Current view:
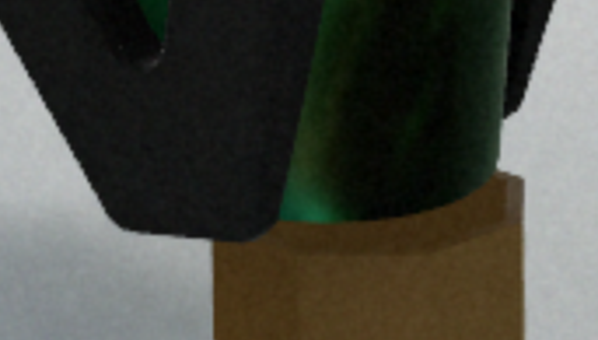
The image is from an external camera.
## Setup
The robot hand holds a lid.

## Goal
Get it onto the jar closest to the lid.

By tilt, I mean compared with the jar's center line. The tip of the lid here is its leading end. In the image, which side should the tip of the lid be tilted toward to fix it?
Right
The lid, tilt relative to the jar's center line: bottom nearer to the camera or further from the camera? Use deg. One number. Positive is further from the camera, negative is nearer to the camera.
4
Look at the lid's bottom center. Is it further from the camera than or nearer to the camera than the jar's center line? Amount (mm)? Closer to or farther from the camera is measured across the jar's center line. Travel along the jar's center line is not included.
Nearer, 3 mm
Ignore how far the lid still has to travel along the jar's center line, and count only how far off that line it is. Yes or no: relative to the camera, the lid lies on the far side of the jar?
No
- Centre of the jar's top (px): [367, 199]
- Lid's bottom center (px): [301, 142]
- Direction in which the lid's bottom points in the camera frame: [-0.08, 0.92, 0.39]
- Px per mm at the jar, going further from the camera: 4.2
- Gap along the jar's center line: 6 mm
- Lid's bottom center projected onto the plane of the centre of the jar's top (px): [304, 214]
